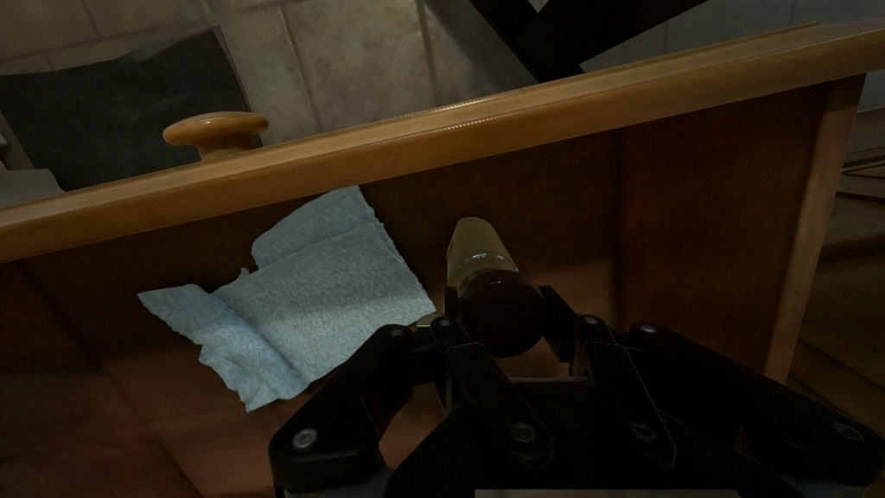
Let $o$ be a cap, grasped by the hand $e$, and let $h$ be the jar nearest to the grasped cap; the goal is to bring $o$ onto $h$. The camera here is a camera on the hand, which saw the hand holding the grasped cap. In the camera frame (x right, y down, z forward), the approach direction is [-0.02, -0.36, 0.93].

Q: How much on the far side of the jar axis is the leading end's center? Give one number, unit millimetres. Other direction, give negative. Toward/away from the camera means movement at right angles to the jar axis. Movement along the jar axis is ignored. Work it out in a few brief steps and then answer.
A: Leading end at [498, 308], jar at [488, 297]
Gap along the axis ≈ 6.7 mm
Pushed straight on, it lands at [496, 301]
Its miss has a component of 6.3 px farther from the camera
Scale that way ≈ 1.63 px/mm
Offset = 6.3 / 1.63 = 3.9 mm
Answer: 3.9
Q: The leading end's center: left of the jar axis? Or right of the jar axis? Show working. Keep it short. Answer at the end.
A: Leading end at [498, 308], jar at [488, 297]
Gap along the axis ≈ 6.7 mm
Pushed straight on, it lands at [496, 301]
Its miss has a component of 6.3 px right
Scale that way ≈ 1.89 px/mm
Offset = 6.3 / 1.89 = 3.3 mm
Answer: Right
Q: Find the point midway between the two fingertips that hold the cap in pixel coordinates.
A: [496, 301]
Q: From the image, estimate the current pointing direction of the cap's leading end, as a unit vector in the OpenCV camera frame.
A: [-0.01, -0.37, 0.93]
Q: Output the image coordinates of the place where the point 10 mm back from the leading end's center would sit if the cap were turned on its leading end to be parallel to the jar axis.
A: [502, 319]
